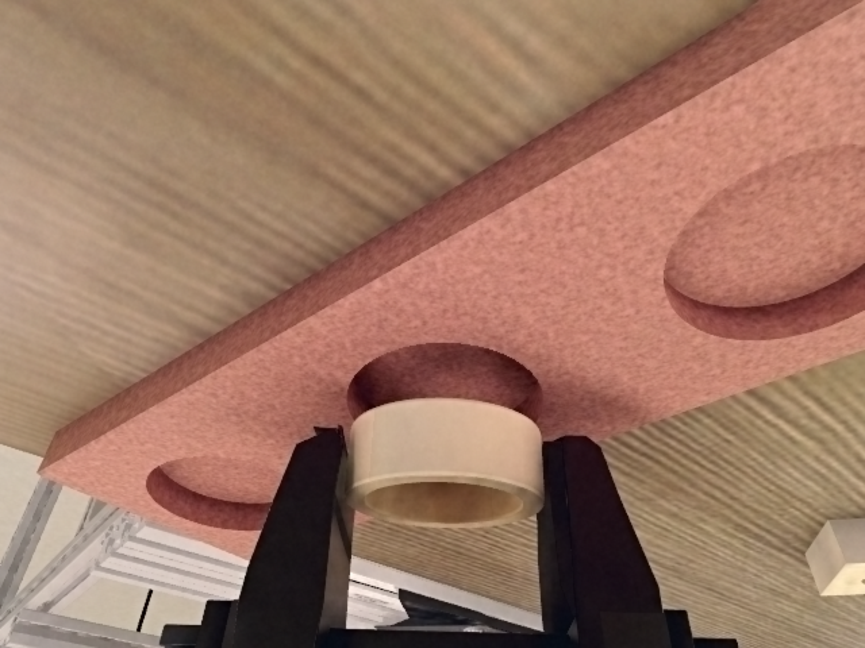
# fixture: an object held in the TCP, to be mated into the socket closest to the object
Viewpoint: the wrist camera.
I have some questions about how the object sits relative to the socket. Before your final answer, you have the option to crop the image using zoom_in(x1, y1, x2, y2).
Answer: zoom_in(270, 240, 650, 620)
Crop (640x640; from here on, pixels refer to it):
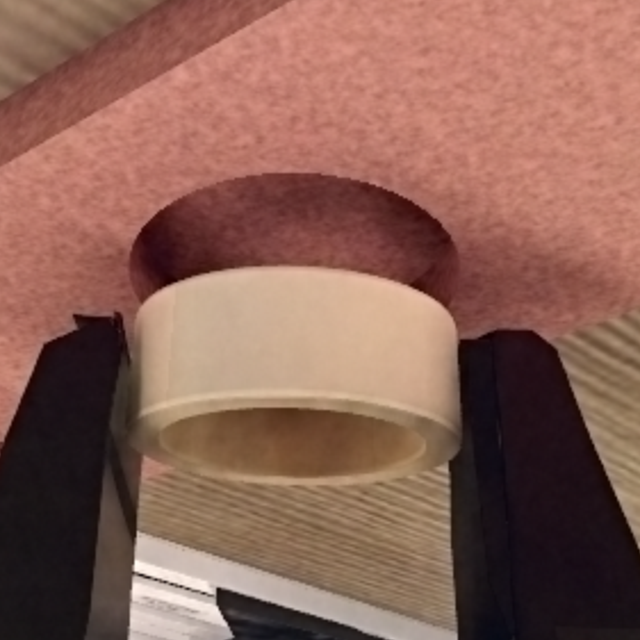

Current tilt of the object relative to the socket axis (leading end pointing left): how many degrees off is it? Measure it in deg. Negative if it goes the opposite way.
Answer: -1

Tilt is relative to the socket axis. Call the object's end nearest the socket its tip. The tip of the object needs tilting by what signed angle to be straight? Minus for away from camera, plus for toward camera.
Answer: -11°

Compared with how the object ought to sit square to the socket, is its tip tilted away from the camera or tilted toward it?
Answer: Toward it

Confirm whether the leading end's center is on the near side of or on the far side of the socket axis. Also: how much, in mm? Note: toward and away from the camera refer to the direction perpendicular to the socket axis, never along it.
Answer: Near side, 2.8 mm

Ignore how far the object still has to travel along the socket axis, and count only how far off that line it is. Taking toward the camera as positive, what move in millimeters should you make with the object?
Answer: -2.8 mm
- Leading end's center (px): [295, 327]
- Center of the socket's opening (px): [294, 279]
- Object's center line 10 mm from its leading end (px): [293, 405]
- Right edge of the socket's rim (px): [461, 279]
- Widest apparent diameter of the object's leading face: 319 px
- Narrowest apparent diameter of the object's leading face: 115 px
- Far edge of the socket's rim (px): [294, 364]
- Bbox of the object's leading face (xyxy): [136, 263, 455, 378]
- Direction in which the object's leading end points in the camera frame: [0.03, -0.86, 0.50]

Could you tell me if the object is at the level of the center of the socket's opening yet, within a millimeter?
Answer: No
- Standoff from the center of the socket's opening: 9.4 mm
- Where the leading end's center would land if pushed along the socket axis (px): [295, 267]
